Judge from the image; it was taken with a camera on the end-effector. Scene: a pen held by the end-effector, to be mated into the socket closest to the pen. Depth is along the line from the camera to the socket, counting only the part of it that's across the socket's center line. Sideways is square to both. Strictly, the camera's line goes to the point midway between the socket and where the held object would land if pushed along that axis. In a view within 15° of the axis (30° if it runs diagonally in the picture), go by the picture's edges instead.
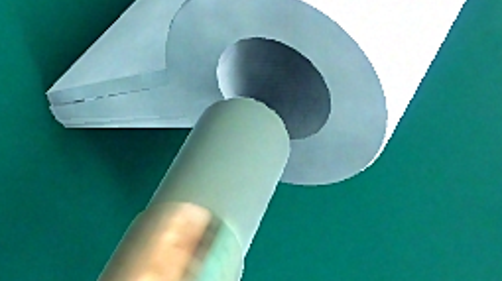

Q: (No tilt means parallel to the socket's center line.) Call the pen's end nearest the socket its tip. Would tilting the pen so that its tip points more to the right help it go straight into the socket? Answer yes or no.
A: yes
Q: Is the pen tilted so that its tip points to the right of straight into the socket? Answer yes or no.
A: no
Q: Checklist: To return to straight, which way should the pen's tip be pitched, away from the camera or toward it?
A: The tip should be pitched 9° toward the camera.
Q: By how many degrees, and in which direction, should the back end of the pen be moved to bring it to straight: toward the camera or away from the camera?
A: 9°, away from the camera
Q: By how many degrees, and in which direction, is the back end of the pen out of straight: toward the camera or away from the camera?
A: 9°, toward the camera
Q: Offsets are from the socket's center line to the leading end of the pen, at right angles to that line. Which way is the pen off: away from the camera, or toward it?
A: away
